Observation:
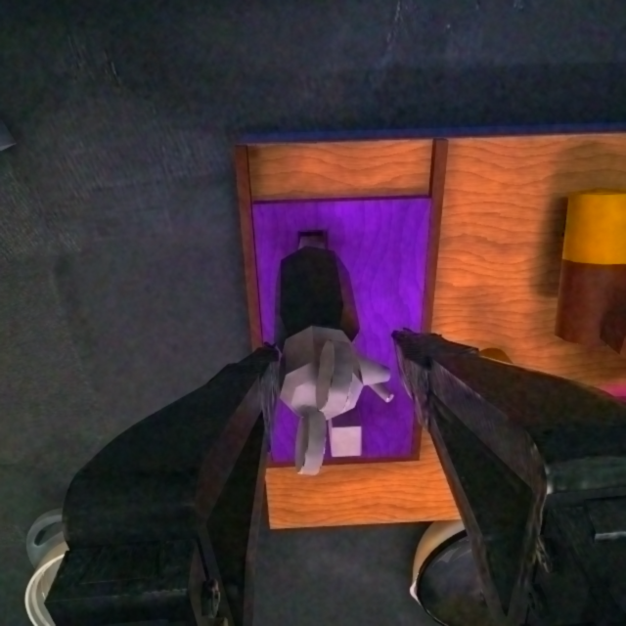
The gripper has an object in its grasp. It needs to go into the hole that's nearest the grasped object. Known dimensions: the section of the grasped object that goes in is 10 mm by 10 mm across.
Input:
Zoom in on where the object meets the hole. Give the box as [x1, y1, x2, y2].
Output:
[250, 210, 350, 310]
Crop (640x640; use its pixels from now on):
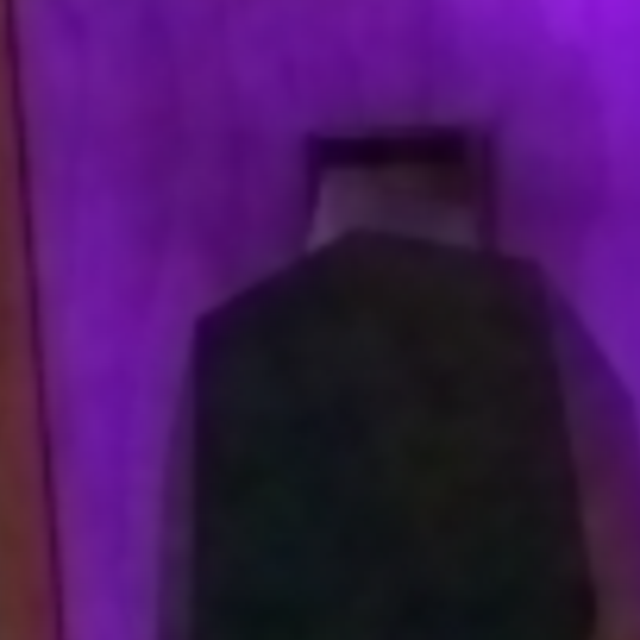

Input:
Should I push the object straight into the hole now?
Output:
No. Swing the object's back end 11° towards the camera, pivoting on its leading end. Turn it 14° counterclockwise, as seen from its back end. Move the object 2 mm right. Then guide it straight in.

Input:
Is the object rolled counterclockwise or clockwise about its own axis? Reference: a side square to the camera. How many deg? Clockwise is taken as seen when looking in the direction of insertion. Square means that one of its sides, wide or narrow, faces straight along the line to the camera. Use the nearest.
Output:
Clockwise, 17°

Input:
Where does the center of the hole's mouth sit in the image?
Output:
[405, 221]

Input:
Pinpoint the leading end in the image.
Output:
[379, 232]

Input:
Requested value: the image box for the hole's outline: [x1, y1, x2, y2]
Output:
[312, 131, 495, 309]

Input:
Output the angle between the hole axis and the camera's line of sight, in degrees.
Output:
18°

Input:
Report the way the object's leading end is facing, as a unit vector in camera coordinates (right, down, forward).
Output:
[-0.04, -0.60, 0.80]

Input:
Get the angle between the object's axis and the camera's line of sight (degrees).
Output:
29°

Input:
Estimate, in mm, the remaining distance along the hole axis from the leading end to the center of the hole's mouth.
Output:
2 mm

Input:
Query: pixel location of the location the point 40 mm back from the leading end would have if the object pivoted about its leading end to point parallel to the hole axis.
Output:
[404, 463]

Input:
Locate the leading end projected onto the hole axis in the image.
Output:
[405, 228]

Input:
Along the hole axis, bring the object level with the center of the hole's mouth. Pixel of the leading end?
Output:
[379, 225]
